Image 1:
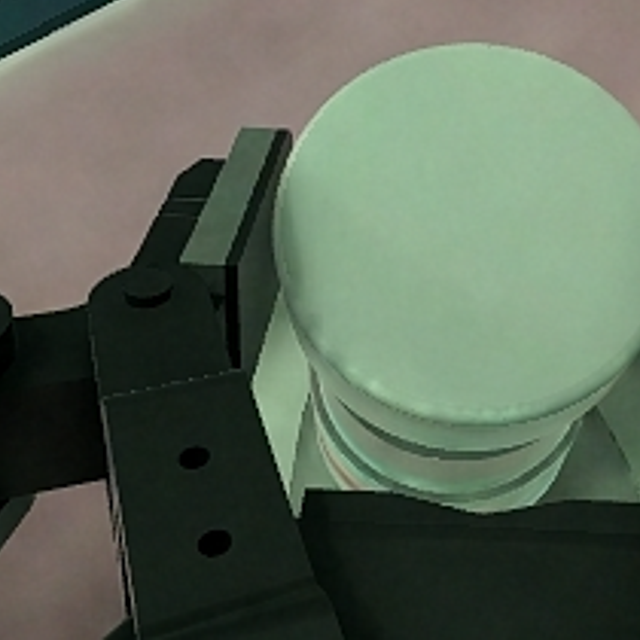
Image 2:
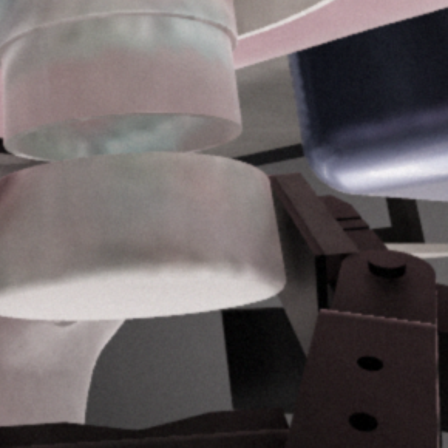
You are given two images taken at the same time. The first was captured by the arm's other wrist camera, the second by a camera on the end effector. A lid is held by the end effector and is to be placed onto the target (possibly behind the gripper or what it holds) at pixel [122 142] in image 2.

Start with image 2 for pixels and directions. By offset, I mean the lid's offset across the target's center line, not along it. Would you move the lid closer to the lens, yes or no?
Yes
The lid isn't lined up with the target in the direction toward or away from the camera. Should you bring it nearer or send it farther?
Nearer
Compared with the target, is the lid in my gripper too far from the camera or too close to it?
It's too far from the camera.
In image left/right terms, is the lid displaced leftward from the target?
Yes
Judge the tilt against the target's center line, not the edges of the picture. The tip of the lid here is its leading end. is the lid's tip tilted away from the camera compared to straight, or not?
yes
